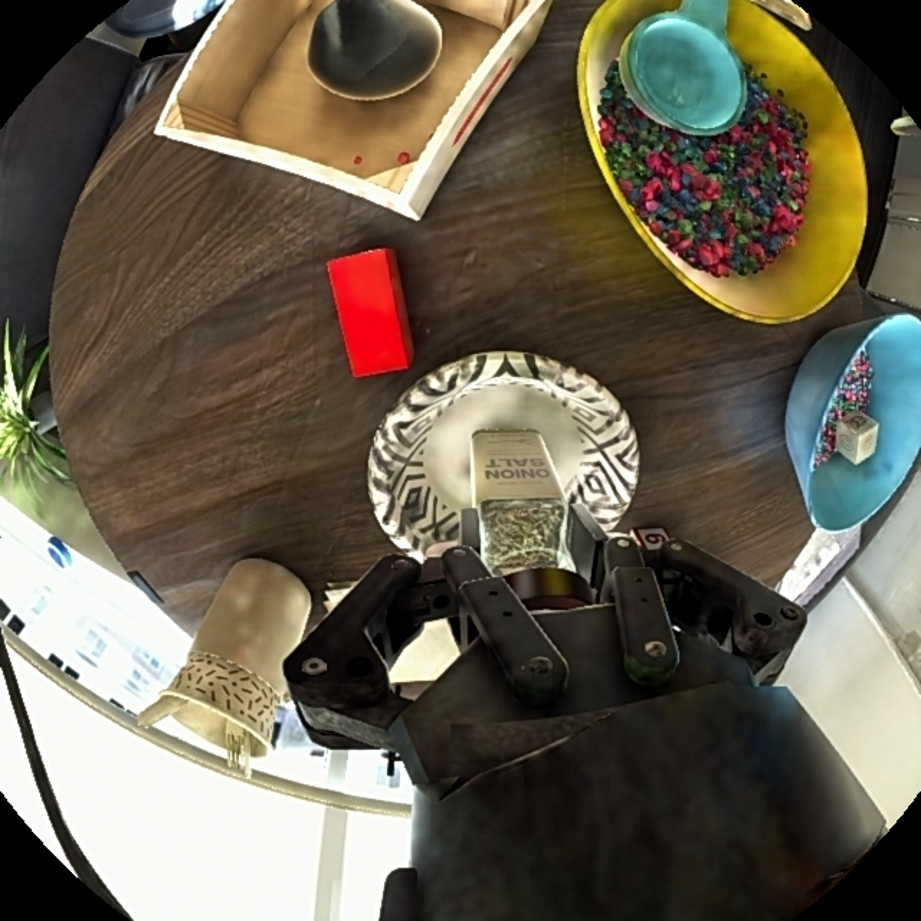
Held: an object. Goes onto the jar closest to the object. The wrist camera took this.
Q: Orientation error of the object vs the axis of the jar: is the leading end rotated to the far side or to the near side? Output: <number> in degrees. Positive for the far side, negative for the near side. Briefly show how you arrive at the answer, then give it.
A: If it were straight, the object would be seen about 52° from end-on
It's seen about 56° from end-on
Its back end leans 56 - 52 = 4° to the far side, so its leading end points to the near side
=> -4
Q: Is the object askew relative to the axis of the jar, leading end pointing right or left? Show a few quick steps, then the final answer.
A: Leading end at [534, 604]
10 mm back along its center line: [537, 626]
If it were straight, that would be at [537, 625]
The difference has a component of 0.8 px left
At about 2.82 px/mm, that's 0.8 / 2.82 = 0.3 mm
Its back end leans asin(0.3 / 10) = 2° that way, so its leading end points right
=> Right
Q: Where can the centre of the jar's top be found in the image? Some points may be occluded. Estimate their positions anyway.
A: [529, 582]
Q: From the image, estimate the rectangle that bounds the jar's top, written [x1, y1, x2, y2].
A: [482, 548, 576, 610]
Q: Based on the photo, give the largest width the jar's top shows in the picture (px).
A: 96 px
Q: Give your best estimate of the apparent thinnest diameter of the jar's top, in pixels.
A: 63 px
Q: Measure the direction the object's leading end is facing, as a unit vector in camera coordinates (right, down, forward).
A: [0.01, -0.56, 0.83]
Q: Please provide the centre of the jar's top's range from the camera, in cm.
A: 16.1 cm
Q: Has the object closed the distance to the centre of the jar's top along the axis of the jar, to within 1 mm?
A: No
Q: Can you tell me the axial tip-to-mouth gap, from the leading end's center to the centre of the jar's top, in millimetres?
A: 14.3 mm
